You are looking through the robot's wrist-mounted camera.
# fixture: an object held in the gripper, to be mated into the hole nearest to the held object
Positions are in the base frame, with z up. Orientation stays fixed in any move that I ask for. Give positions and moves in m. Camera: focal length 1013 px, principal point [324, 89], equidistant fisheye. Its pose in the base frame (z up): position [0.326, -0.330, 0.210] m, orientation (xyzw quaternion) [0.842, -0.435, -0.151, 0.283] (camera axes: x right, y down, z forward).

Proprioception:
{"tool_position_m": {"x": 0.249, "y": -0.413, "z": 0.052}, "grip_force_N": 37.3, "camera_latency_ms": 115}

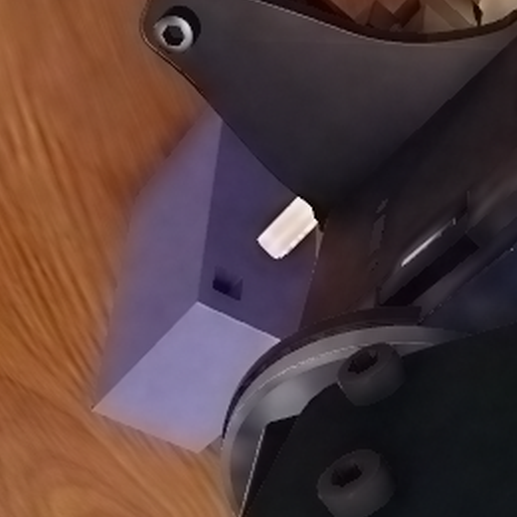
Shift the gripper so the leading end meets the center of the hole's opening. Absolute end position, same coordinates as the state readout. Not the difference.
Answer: {"x": 0.239, "y": -0.409, "z": 0.058}

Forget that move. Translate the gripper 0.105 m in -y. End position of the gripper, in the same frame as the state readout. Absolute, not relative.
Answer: {"x": 0.249, "y": -0.518, "z": 0.052}
